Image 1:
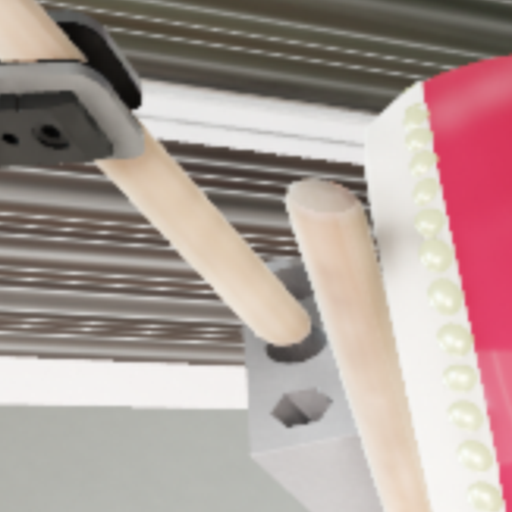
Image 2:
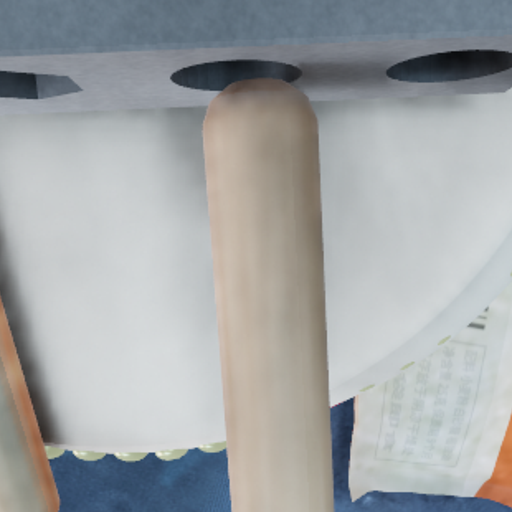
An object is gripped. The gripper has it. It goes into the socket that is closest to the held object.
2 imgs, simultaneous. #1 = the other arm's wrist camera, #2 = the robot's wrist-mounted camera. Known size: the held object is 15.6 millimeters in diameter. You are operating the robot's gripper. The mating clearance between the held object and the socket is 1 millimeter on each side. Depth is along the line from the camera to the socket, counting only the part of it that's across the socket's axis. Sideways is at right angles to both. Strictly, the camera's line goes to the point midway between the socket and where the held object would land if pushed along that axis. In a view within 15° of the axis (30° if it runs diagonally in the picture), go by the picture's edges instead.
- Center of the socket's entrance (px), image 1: (296, 344)
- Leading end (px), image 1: (292, 335)
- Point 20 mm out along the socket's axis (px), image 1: (248, 292)
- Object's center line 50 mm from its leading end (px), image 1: (163, 192)
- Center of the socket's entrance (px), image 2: (236, 76)
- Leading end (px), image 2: (257, 85)
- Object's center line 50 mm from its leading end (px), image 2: (279, 445)
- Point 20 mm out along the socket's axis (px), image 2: (245, 231)
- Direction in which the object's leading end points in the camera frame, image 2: [-0.06, -0.97, -0.24]
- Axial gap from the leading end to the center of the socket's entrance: 1.2 mm
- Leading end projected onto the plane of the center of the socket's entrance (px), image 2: (257, 75)
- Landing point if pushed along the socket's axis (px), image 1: (295, 338)
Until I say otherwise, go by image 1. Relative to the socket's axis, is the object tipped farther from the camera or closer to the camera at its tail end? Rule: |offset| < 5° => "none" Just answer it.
none
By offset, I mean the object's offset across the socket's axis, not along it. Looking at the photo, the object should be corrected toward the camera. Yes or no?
Yes
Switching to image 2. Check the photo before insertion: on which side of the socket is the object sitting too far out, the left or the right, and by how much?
The right, 2.8 mm
